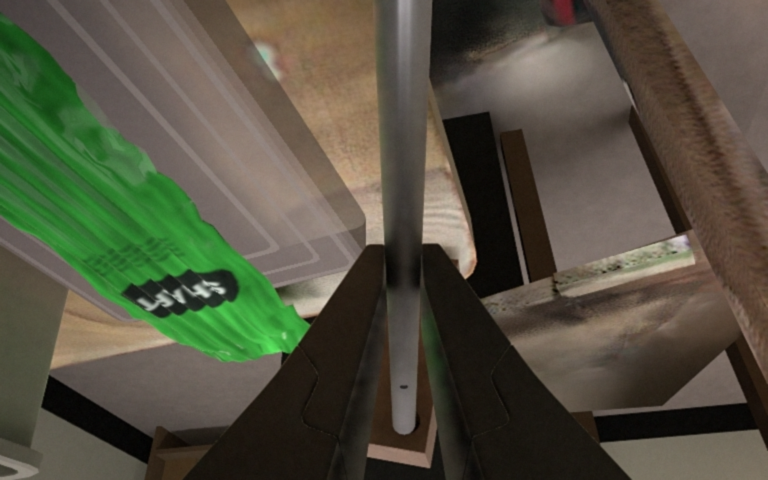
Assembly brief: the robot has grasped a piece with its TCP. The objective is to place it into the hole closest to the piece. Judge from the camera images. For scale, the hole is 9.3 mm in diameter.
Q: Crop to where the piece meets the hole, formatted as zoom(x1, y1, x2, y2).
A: zoom(360, 380, 460, 480)
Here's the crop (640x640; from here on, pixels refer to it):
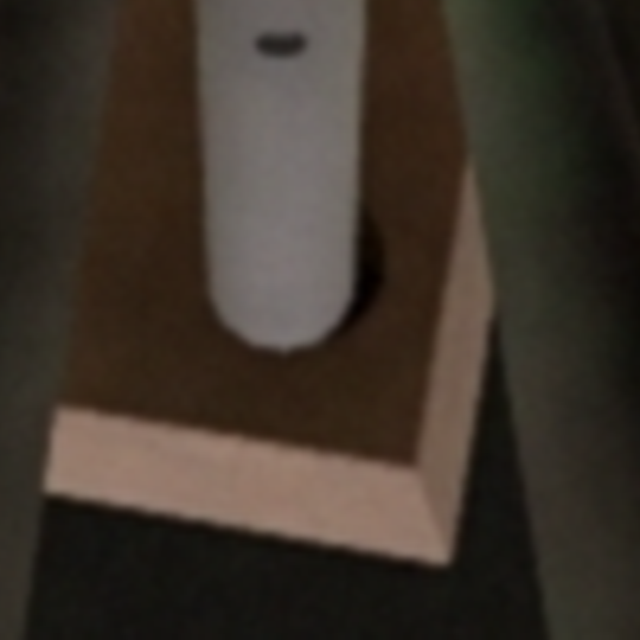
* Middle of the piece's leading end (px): (280, 283)
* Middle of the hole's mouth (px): (305, 260)
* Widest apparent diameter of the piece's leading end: 144 px
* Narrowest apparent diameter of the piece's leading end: 139 px
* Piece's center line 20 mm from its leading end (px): (280, 139)
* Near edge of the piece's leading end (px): (306, 351)
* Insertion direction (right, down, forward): [0.17, 0.60, 0.78]
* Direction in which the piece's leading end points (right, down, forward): [0.03, 0.61, 0.79]
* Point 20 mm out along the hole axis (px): (253, 125)
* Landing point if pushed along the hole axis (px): (301, 335)
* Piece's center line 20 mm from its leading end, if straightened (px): (224, 143)
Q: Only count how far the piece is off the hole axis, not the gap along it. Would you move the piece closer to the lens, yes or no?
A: No
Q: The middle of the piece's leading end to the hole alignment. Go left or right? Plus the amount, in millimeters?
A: 1.7 mm right
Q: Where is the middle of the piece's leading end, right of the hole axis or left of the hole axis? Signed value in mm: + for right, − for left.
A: -1.7
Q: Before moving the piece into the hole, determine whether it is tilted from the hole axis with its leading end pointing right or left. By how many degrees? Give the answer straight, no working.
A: 7.6 degrees left
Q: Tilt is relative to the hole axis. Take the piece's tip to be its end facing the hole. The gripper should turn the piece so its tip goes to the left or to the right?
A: So the tip goes to the right.
